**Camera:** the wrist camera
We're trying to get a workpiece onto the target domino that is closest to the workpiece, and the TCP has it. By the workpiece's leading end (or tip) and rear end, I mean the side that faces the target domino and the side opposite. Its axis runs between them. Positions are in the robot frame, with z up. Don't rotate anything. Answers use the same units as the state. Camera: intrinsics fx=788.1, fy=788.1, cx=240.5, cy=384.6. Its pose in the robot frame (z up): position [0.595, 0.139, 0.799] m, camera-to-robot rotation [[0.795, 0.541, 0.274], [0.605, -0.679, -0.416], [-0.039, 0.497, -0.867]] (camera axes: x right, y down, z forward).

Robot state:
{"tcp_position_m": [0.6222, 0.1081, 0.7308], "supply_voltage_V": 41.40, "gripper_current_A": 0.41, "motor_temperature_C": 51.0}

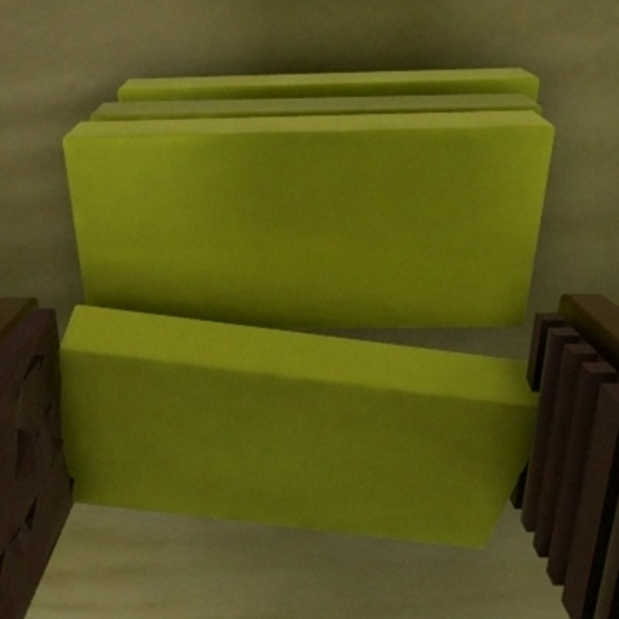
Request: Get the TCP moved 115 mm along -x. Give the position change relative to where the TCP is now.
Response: [-0.1150, 0.0000, 0.0000]
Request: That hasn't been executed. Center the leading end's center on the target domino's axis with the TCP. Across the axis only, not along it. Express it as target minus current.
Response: [-0.0101, 0.0145, 0.0000]
